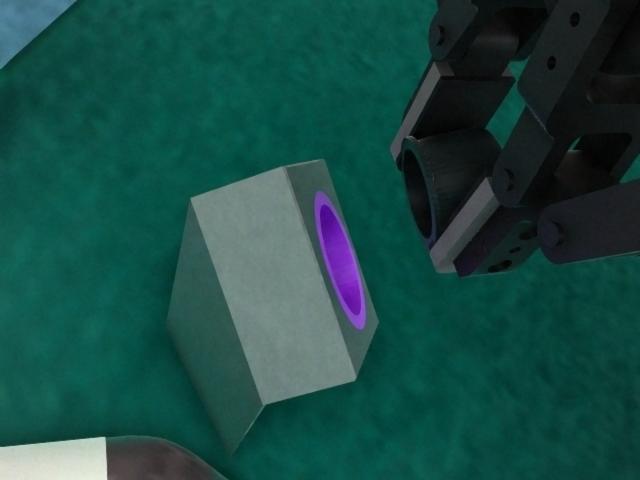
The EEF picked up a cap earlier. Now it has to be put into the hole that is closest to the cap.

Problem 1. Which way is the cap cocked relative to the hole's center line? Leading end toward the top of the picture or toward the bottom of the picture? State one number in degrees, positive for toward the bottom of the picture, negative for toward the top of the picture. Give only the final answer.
-4

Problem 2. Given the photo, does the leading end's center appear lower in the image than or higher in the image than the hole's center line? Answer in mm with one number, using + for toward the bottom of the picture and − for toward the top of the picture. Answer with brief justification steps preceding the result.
Leading end at (417, 194), hole at (341, 259)
Gap along the axis ≈ 25.8 mm
Pushed straight in, it lands at (329, 222)
Its miss has a component of 39.0 px toward the top of the picture
Scale that way ≈ 3.54 px/mm
Offset = 39.0 / 3.54 = 11.0 mm
Answer: -11.0

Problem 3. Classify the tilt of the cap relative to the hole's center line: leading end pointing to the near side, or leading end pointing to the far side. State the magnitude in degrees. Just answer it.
17° to the near side
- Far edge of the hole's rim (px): (351, 254)
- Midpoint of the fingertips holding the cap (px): (450, 195)
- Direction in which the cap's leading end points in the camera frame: [-0.97, 0.23, -0.07]
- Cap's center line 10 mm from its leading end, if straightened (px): (452, 182)
